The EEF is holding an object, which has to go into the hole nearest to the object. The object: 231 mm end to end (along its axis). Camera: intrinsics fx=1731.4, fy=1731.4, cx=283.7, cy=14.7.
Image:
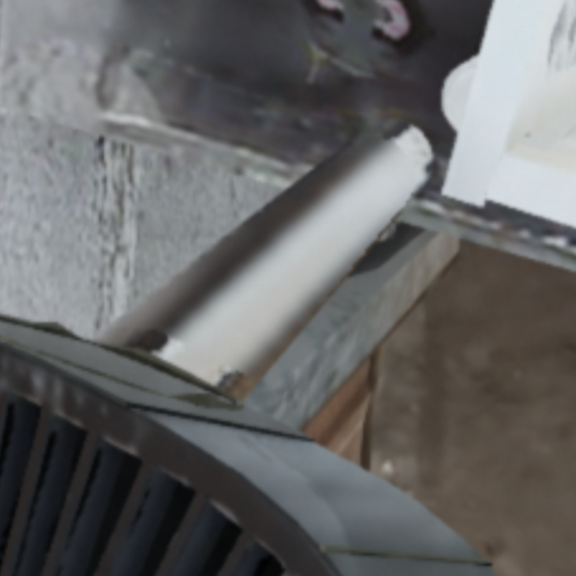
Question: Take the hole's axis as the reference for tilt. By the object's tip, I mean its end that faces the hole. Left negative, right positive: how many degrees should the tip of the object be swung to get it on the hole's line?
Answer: 5°
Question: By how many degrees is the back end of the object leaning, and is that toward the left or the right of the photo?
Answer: 5°, toward the right.
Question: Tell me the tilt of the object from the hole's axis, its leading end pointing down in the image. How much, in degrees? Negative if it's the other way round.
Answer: 1
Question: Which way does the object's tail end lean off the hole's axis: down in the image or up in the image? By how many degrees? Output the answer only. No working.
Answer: 1 deg up
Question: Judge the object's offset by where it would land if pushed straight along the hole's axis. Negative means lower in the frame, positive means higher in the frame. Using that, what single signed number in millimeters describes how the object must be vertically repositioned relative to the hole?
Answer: -2.0 mm
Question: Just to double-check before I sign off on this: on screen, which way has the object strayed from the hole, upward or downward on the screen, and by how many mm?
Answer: Upward, 2.0 mm
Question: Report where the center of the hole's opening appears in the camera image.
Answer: (481, 100)
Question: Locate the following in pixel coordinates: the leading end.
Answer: (391, 159)
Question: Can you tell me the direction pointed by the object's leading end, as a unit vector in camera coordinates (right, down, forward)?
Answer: [0.21, -0.06, 0.98]
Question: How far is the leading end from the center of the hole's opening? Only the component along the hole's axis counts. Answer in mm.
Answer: Unclear when looking along the axis: about 77 to 121 mm. A side view would settle it.
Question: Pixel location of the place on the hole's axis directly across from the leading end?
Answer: (378, 169)
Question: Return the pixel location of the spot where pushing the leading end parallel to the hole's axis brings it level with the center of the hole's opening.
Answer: (491, 92)
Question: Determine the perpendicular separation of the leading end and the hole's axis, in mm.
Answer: 3.3
